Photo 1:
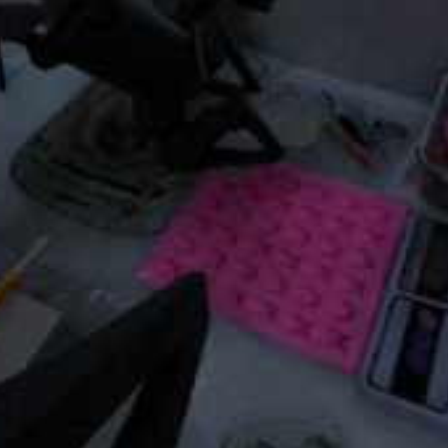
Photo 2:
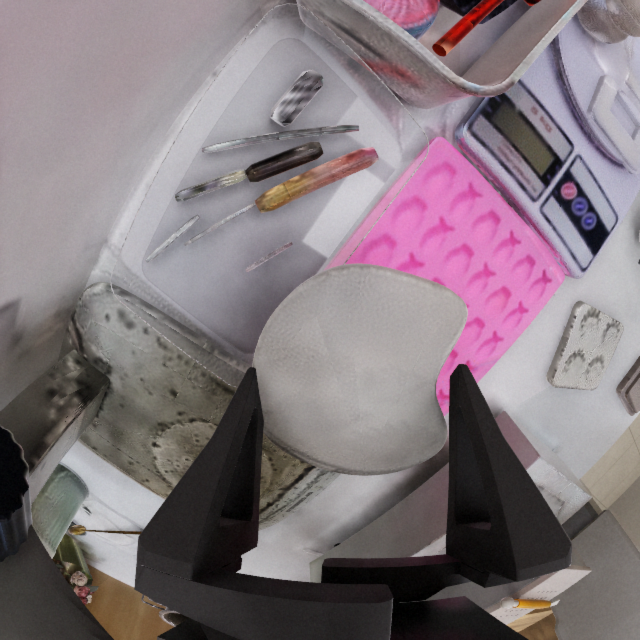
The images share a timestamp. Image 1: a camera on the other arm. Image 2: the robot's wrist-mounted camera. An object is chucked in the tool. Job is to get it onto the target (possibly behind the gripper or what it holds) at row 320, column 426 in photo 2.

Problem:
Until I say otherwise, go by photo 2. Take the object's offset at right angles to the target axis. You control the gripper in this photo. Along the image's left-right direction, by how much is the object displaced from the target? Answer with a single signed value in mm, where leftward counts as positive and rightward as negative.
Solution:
+55 mm
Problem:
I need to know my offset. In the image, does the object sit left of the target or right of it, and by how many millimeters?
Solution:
Left of it, 55 mm
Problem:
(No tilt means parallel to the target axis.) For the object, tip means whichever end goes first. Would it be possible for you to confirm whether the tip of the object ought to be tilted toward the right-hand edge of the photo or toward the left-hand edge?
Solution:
It ought to be tilted toward the left-hand edge.
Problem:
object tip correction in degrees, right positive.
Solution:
-9
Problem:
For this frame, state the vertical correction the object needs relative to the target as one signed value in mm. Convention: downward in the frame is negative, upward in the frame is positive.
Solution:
-7 mm
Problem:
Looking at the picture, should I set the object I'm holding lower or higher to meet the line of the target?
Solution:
lower
